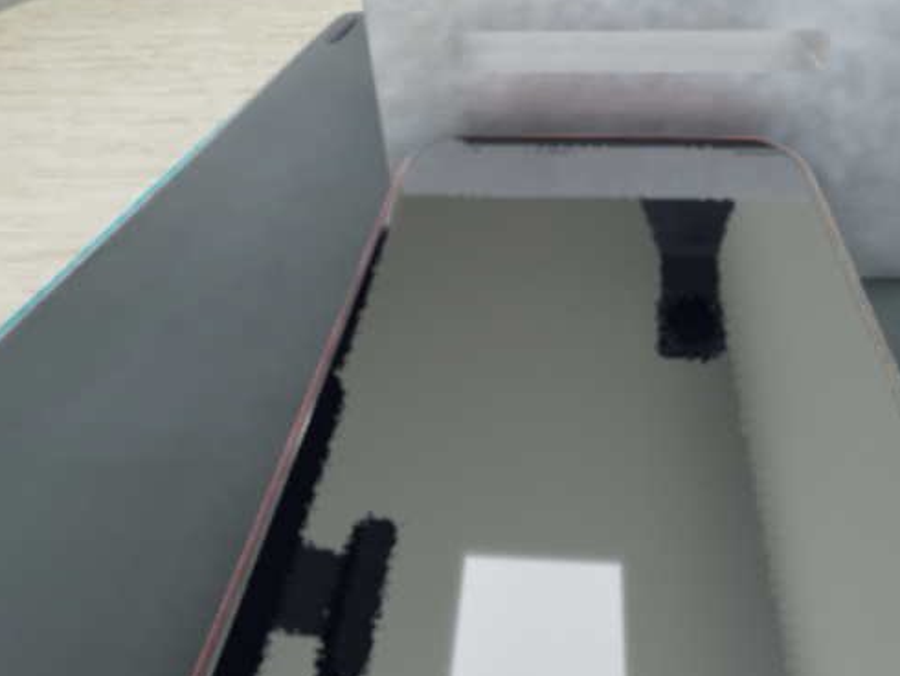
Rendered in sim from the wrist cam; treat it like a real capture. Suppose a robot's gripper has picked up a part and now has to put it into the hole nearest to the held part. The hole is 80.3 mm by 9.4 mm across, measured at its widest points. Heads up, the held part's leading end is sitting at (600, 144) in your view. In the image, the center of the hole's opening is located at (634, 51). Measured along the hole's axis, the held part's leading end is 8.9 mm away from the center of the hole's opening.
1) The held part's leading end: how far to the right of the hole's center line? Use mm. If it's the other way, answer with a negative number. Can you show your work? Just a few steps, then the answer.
Leading end at (600, 144), hole at (634, 51)
Gap along the axis ≈ 8.9 mm
Pushed straight in, it lands at (599, 122)
Its miss has a component of 42.1 px to the left
Scale that way ≈ 4.7 px/mm
Offset = 42.1 / 4.7 = 9.0 mm
Answer: -9.0
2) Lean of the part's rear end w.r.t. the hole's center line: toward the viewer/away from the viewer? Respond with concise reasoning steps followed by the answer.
If it were straight, the part would be seen about 33° from end-on
It's seen about 41° from end-on
Its rear end leans 41 - 33 = 8° away from the viewer, so its leading end points toward the viewer
Answer: Away
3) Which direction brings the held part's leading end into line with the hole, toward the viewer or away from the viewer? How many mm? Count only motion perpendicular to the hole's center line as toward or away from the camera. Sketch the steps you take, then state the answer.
Leading end at (600, 144), hole at (634, 51)
Gap along the axis ≈ 8.9 mm
Pushed straight in, it lands at (599, 122)
Its miss has a component of 66.5 px away from the viewer
Scale that way ≈ 4.15 px/mm
Offset = 66.5 / 4.15 = 16.0 mm
Answer: 16.0 mm toward
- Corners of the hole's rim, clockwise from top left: (440, 32), (835, 29), (827, 71), (445, 72)
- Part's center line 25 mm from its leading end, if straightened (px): (604, 226)
